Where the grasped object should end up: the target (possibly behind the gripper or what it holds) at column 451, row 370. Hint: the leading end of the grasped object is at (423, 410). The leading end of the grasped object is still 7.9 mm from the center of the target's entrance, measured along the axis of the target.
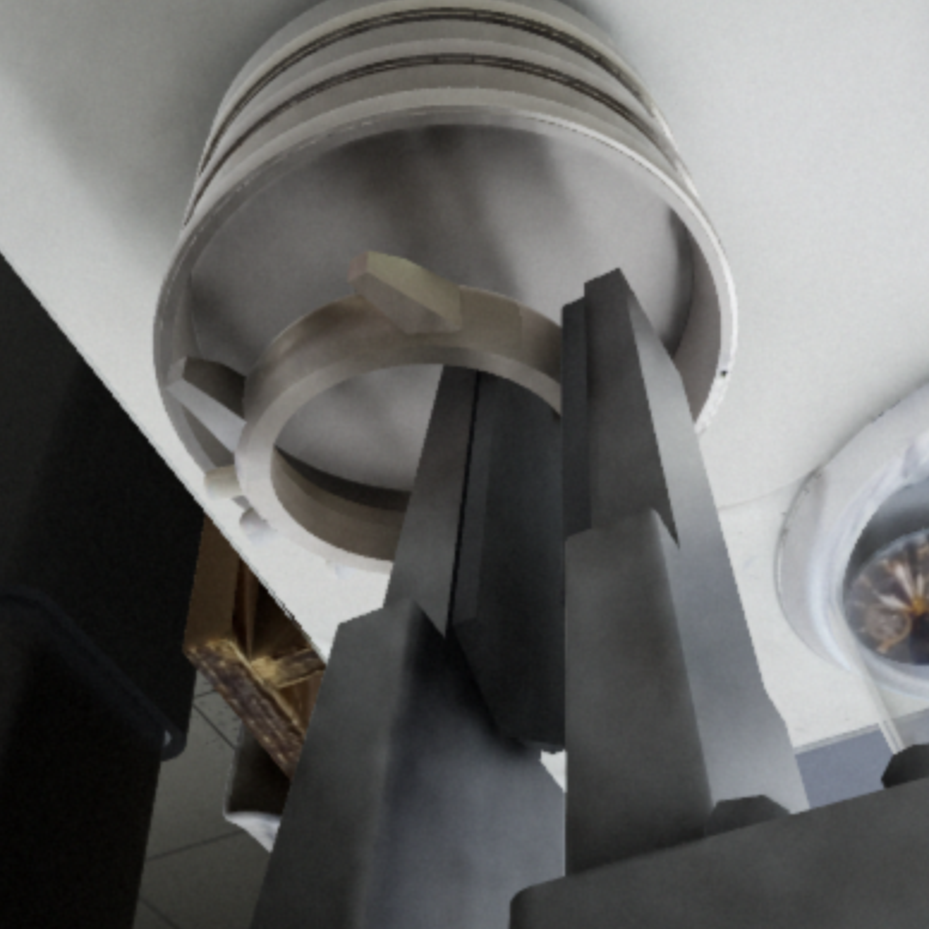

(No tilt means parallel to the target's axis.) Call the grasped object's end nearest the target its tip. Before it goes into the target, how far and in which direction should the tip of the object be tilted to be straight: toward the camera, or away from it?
6.5° away from the camera

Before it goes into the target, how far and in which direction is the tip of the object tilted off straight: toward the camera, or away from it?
6.5° toward the camera

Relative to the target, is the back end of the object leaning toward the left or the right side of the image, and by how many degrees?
Toward the left side, 1.6 degrees

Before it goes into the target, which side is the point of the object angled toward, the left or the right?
It's angled toward the right.

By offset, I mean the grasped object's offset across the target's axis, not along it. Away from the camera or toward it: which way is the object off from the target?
toward

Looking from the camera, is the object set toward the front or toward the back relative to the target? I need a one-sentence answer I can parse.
It is set toward the front.

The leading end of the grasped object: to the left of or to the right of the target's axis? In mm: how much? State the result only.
left, 3.5 mm

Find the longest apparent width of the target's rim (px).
552 px

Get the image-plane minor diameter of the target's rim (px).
430 px

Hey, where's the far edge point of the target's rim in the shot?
(463, 557)

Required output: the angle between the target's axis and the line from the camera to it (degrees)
38.9 degrees

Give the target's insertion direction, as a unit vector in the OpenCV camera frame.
[-0.08, -0.58, 0.81]

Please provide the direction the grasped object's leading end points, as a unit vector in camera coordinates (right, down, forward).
[-0.06, -0.67, 0.74]

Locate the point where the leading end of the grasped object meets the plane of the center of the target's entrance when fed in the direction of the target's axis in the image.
(421, 366)

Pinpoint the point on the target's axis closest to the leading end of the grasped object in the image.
(455, 415)
